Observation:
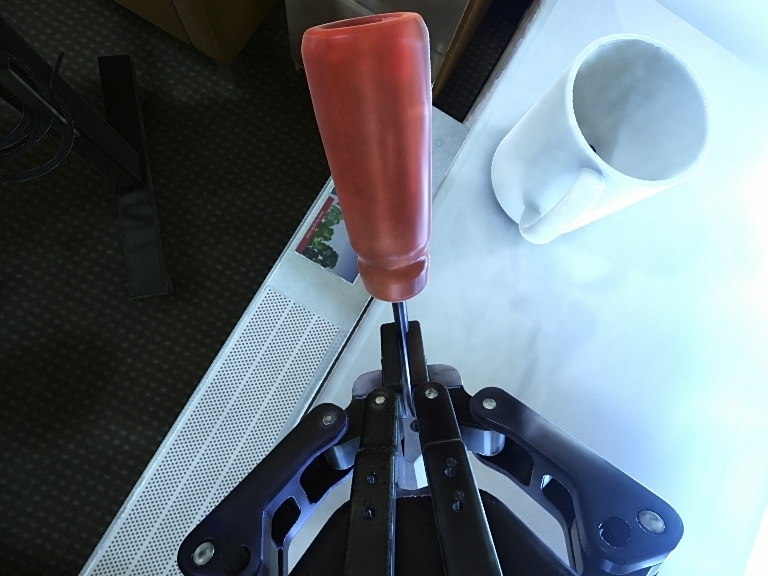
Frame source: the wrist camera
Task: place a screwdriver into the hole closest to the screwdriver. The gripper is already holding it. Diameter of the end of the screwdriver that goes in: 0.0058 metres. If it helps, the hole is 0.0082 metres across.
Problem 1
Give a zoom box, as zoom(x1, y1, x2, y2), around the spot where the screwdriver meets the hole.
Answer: zoom(350, 390, 450, 490)
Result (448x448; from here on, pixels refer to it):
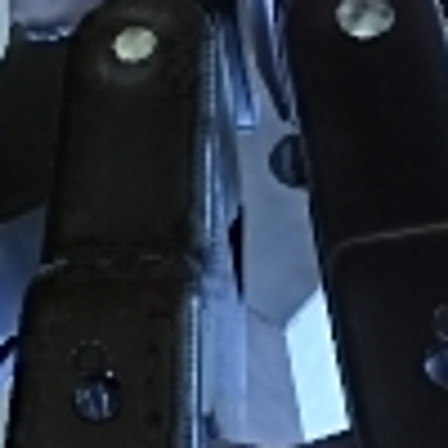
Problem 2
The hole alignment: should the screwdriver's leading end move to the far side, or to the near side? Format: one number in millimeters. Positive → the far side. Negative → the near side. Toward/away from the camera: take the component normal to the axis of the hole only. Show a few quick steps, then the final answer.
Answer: Leading end at (287, 114), hole at (311, 158)
Gap along the axis ≈ 5.1 mm
Pushed straight in, it lands at (292, 147)
Its miss has a component of 13.7 px to the far side
Scale that way ≈ 6.09 px/mm
Offset = 13.7 / 6.09 = 2.2 mm
Answer: -2.2
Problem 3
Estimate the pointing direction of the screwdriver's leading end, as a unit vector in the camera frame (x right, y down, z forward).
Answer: [0.13, 0.77, 0.62]
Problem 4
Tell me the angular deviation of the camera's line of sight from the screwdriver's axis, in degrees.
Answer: 33 deg
